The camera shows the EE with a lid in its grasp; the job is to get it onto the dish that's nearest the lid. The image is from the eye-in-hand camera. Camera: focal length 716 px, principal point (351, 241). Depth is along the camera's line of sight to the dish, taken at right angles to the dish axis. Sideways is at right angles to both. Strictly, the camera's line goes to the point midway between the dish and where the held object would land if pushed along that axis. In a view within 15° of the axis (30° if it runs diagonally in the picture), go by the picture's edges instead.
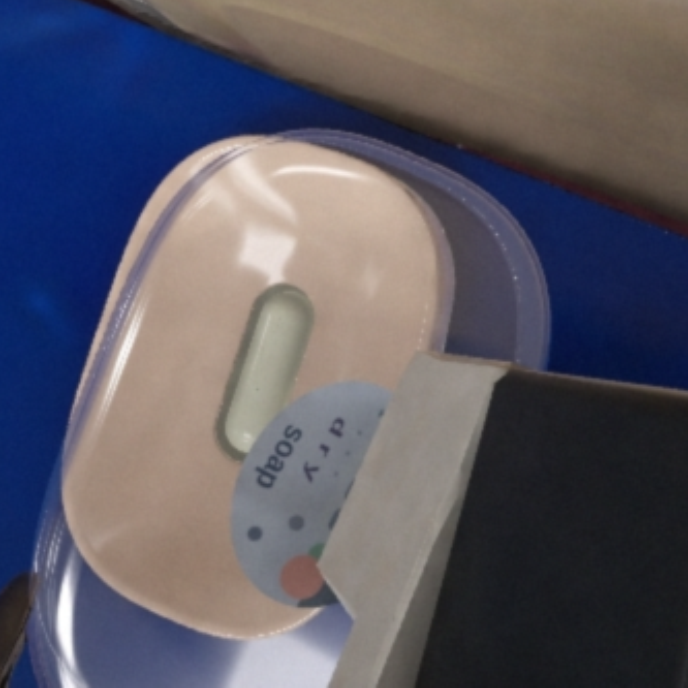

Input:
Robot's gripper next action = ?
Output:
Swing the lid's back end 14° toward the top of the picture and 22° further from the camera, pivoting on its leading end. Move the lid 18 mm toward the top of the picture and 16 mm further from the camera. Then slide it straight on.
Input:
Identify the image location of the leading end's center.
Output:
(298, 436)
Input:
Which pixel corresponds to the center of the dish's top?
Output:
(243, 378)
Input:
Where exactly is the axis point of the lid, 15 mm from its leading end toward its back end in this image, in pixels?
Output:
(312, 455)
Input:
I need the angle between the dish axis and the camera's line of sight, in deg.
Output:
19°
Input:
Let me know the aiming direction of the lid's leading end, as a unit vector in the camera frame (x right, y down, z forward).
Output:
[-0.26, 0.01, 0.97]
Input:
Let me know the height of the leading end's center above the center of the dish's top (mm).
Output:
25 mm
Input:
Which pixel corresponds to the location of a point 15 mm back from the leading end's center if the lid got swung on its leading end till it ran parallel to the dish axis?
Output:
(280, 448)
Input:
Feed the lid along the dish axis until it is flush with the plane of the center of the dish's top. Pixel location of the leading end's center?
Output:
(322, 421)
